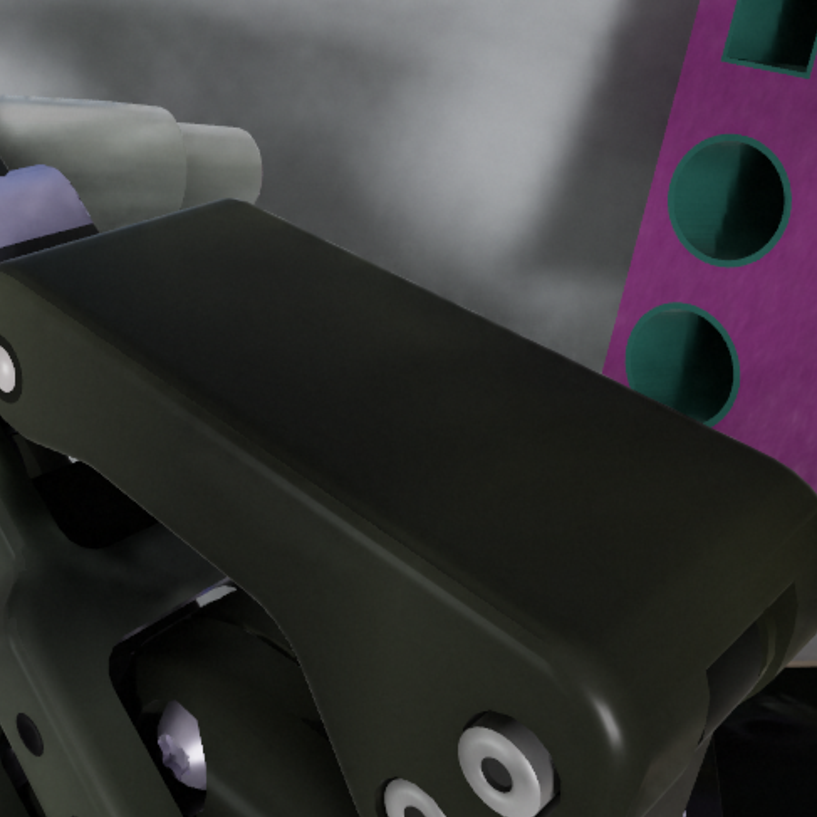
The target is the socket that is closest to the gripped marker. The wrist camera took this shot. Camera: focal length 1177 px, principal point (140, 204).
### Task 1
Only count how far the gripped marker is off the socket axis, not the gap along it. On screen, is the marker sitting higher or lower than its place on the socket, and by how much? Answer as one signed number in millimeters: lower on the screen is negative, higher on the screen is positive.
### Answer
+2.2 mm
